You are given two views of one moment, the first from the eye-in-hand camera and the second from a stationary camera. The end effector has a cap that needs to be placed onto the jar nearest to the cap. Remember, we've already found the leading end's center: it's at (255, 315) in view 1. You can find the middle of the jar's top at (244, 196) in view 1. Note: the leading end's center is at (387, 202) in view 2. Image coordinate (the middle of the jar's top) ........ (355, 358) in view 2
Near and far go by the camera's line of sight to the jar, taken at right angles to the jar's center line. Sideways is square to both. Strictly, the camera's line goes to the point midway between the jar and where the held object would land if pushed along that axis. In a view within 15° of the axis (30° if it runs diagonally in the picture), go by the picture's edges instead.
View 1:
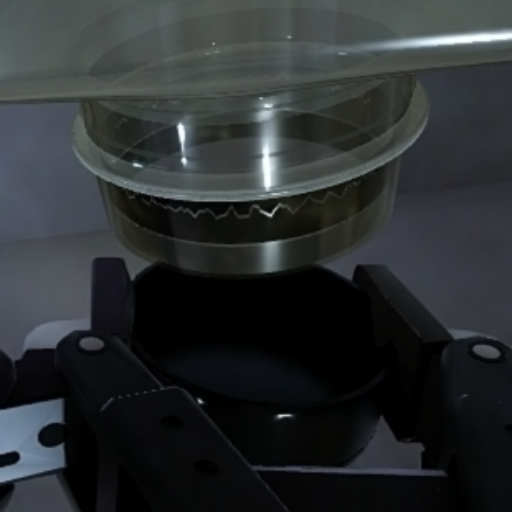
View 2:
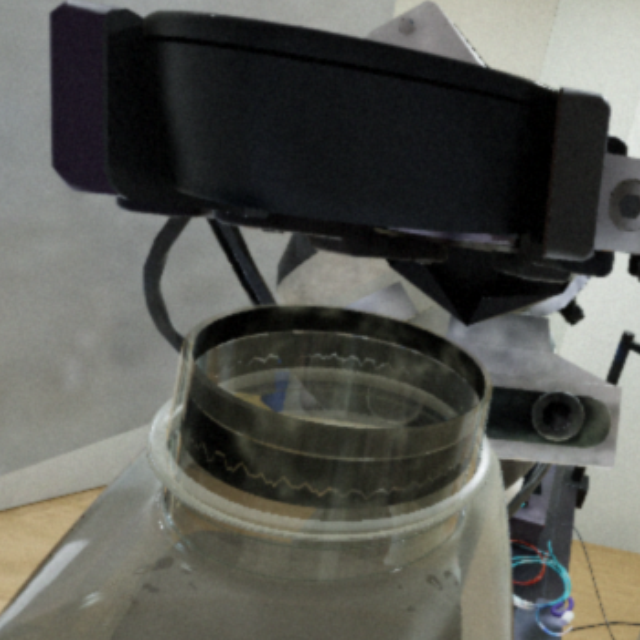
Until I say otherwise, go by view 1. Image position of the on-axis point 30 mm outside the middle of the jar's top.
(251, 327)
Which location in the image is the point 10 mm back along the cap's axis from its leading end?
(248, 354)
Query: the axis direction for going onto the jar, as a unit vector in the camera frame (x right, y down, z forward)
[-0.16, -0.81, -0.56]
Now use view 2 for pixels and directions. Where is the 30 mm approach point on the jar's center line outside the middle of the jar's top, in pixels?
(385, 191)
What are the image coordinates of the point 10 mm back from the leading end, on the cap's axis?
(387, 134)
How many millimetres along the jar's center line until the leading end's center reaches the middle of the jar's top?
29.0 mm
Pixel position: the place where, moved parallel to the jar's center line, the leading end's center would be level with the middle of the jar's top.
(357, 366)
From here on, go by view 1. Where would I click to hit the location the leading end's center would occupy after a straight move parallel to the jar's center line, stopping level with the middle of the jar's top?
(249, 188)
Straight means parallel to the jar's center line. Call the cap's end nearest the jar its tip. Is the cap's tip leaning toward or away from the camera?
It's leaning away from the camera.
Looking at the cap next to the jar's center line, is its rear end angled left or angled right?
left
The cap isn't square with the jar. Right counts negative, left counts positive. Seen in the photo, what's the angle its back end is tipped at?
10°
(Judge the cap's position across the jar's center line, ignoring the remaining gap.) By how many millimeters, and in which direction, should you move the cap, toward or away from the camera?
2.7 mm toward the camera
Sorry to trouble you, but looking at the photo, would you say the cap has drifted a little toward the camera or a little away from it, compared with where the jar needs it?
away
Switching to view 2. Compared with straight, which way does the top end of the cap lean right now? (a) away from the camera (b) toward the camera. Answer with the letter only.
a
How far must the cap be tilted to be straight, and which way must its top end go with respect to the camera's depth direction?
6 degrees, top end toward the camera
